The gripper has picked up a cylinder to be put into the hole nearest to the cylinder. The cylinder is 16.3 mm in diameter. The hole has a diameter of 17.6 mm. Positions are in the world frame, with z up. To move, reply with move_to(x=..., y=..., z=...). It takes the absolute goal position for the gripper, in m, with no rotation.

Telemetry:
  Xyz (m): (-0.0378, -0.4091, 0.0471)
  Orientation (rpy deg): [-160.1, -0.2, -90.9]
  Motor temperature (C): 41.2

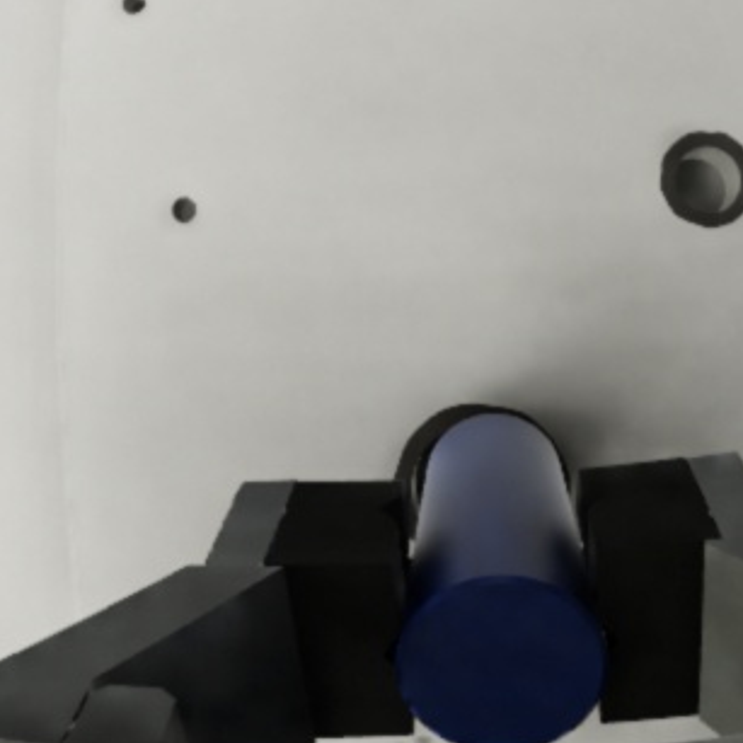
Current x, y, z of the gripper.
(-0.0378, -0.4091, 0.0471)
